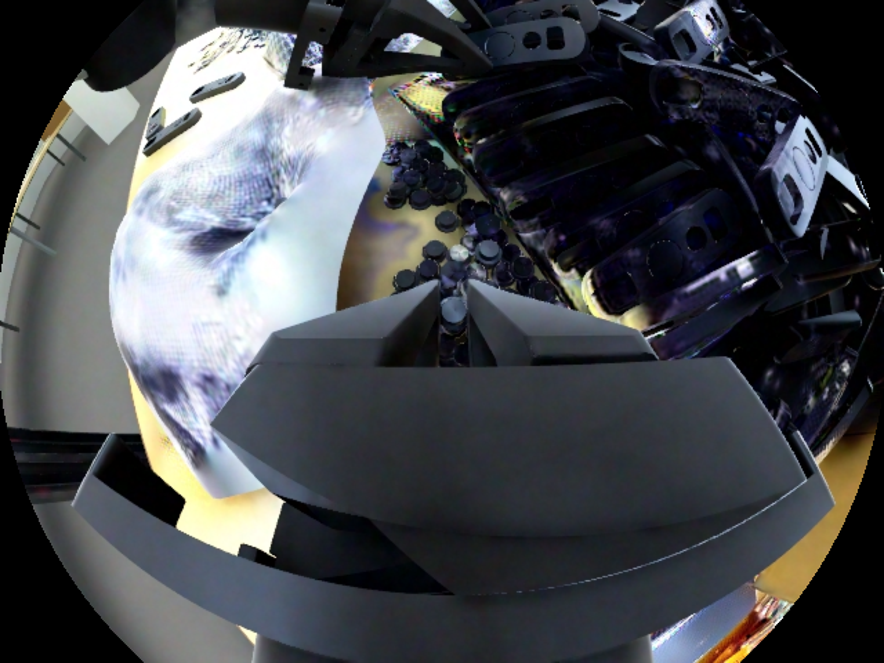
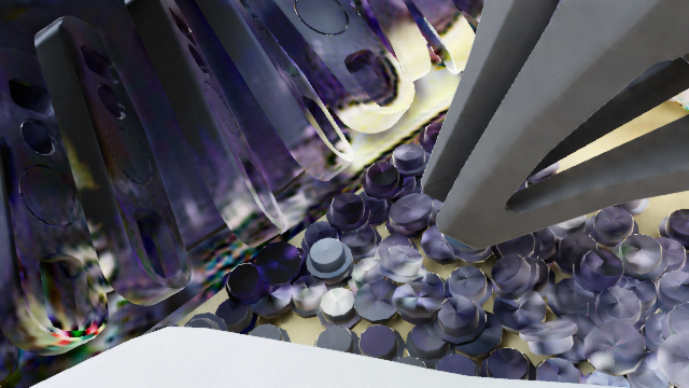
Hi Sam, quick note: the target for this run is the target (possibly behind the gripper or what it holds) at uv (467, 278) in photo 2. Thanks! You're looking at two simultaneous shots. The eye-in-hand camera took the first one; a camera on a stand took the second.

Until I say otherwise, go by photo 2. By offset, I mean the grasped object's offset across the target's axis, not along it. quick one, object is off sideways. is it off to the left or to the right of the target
to the right

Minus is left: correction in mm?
-1.5 mm

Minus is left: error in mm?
1.5 mm
